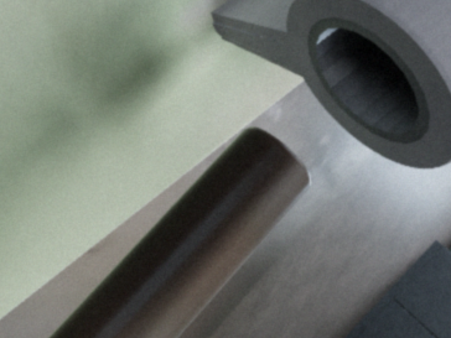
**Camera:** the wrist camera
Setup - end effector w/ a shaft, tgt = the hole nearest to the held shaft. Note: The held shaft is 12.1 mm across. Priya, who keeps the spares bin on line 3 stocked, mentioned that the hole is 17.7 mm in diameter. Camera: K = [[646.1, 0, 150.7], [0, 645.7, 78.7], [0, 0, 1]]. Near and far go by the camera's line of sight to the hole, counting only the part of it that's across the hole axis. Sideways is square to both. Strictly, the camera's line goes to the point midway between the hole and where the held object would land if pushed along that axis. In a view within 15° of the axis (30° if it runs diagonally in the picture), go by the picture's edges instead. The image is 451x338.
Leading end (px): [280, 153]
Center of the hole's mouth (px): [364, 81]
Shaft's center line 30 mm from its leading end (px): [133, 315]
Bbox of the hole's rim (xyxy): [316, 27, 417, 133]
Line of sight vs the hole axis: 60 deg
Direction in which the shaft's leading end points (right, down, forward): [0.69, -0.69, 0.22]
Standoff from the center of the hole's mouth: 14 mm
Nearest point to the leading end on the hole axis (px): [291, 141]
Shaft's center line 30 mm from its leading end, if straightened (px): [112, 291]

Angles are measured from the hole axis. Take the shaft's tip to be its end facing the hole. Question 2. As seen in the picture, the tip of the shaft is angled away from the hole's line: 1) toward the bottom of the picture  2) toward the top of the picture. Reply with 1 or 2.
2

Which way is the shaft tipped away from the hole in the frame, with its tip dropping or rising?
rising

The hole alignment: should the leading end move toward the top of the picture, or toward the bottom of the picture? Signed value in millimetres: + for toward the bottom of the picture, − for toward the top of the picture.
0

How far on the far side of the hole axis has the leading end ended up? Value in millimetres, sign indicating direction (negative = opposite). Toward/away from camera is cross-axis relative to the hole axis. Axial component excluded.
6

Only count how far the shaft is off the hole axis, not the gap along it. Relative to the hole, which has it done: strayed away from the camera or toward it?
away

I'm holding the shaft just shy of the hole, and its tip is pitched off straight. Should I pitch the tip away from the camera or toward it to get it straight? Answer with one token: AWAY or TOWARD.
AWAY

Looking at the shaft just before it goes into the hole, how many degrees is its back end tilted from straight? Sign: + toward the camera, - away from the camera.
-5°
